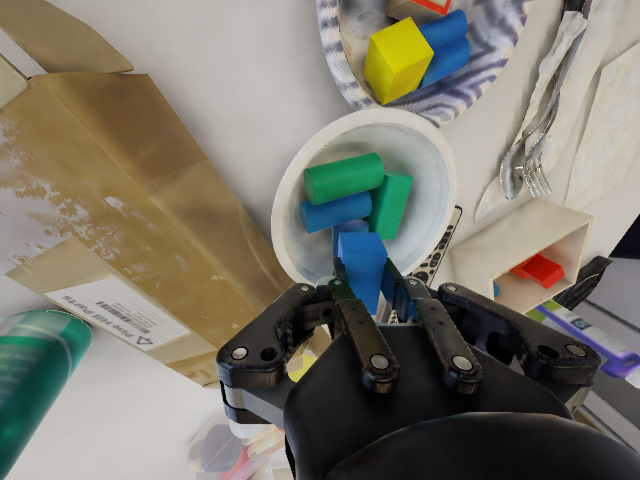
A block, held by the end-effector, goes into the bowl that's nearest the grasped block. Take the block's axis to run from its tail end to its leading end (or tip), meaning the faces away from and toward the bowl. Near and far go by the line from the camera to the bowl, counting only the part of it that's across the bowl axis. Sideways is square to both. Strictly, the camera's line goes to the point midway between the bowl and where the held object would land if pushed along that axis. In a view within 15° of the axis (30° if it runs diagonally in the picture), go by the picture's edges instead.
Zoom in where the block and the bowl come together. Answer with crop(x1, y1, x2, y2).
crop(160, 70, 540, 450)
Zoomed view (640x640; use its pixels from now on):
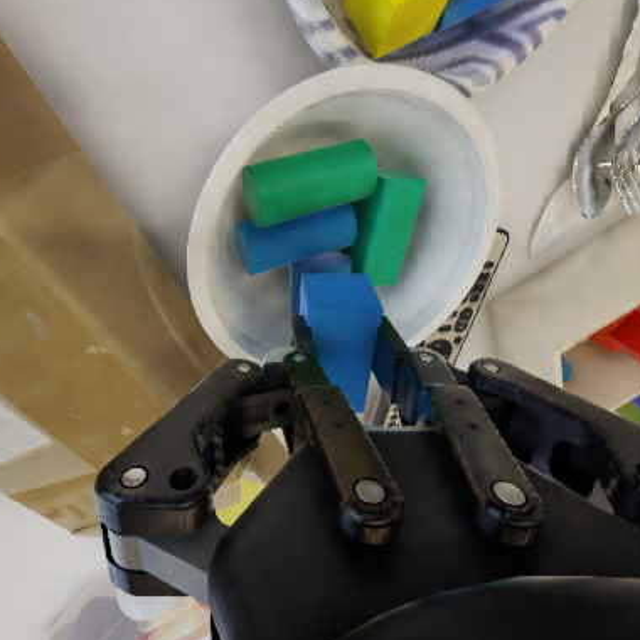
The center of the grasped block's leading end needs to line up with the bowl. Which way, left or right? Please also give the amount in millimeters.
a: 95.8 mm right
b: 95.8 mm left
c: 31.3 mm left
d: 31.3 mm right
d
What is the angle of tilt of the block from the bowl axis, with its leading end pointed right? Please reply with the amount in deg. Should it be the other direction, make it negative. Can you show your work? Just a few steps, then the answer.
Leading end at (328, 325)
20 mm back along its center line: (335, 352)
If it were straight, that would be at (345, 351)
The difference has a component of 8.8 px left
At about 2.2 px/mm, that's 8.8 / 2.2 = 4.0 mm
Its tail end leans asin(4.0 / 20) = 12° that way, so its leading end points right
Final answer: 12
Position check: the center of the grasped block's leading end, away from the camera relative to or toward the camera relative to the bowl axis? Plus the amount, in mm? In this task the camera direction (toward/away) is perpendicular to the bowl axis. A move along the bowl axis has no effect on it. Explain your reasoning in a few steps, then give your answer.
Leading end at (328, 325), bowl at (355, 256)
Gap along the axis ≈ 4.0 mm
Pushed straight in, it lands at (325, 321)
Its miss has a component of 31.0 px away from the camera
Scale that way ≈ 1.58 px/mm
Offset = 31.0 / 1.58 = 19.6 mm
Final answer: Away, 19.6 mm
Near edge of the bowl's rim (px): (264, 136)
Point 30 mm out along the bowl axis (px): (389, 287)
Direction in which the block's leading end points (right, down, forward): [-0.02, -0.51, 0.86]
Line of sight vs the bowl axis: 38°
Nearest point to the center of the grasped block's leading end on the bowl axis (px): (359, 260)
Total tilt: 14°
